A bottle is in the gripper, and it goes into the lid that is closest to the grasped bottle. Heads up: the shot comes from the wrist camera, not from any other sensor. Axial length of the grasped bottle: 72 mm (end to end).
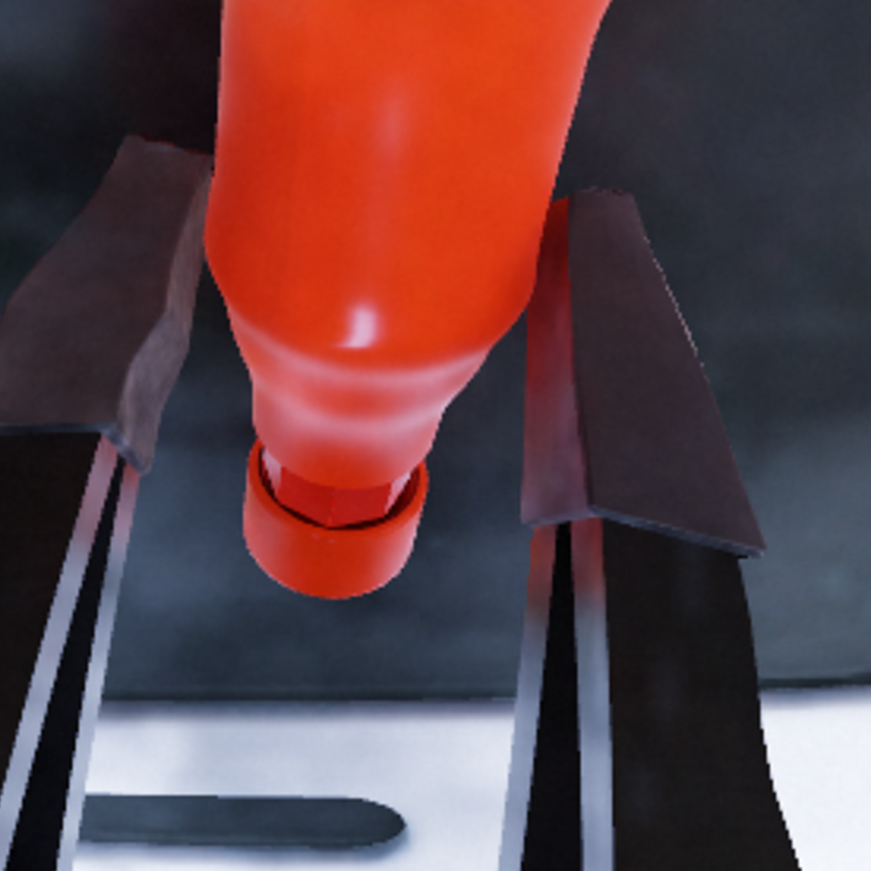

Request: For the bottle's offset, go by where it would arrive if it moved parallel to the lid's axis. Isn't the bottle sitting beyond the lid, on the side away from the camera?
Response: No
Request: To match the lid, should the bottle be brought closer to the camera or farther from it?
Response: Farther
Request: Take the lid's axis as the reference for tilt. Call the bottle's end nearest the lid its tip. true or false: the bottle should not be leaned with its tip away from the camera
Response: true
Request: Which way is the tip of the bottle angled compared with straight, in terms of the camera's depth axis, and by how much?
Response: Away from the camera, 5°
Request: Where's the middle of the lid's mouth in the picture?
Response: [338, 466]
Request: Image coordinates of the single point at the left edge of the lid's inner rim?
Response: [262, 453]
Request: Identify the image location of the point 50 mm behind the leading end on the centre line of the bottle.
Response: [397, 84]
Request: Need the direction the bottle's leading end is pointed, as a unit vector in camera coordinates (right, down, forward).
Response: [-0.08, 0.58, 0.81]
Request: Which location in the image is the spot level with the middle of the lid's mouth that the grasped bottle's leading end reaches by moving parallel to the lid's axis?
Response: [332, 490]
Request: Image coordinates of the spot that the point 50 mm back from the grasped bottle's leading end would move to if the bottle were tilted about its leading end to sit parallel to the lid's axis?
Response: [405, 59]
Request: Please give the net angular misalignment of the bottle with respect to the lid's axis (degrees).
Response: 5°
